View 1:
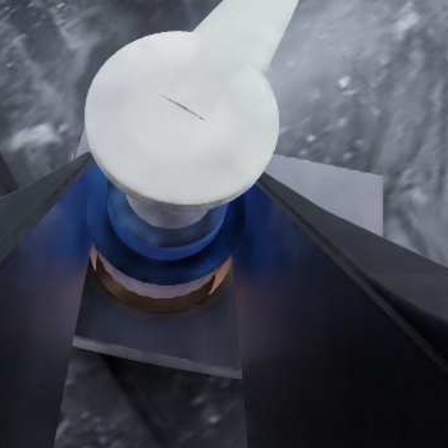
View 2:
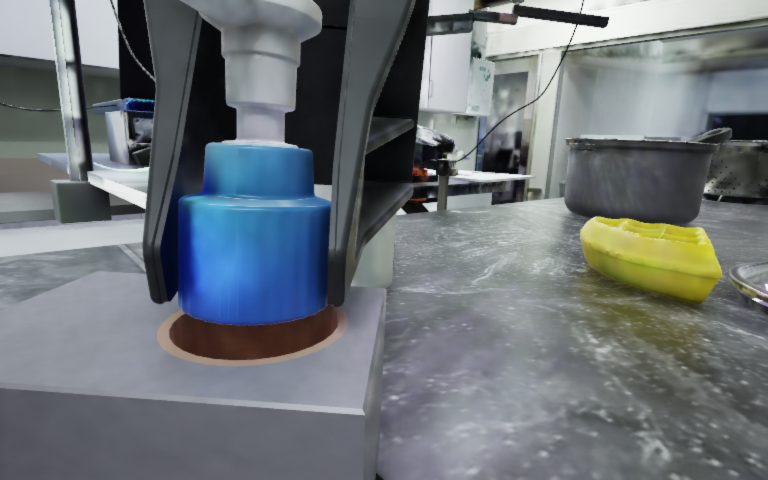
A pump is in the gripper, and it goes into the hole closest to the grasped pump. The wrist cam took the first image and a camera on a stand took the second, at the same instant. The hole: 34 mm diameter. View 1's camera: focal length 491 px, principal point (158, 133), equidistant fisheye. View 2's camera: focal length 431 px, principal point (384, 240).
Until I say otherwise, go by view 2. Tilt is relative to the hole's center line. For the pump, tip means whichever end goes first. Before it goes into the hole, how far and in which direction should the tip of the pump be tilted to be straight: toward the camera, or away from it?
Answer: 3° away from the camera

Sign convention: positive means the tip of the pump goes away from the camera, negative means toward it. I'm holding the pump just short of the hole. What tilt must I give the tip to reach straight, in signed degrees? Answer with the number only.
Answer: 3

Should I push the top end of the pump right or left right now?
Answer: Left

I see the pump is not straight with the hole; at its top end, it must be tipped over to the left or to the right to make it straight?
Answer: It must be tipped to the left.
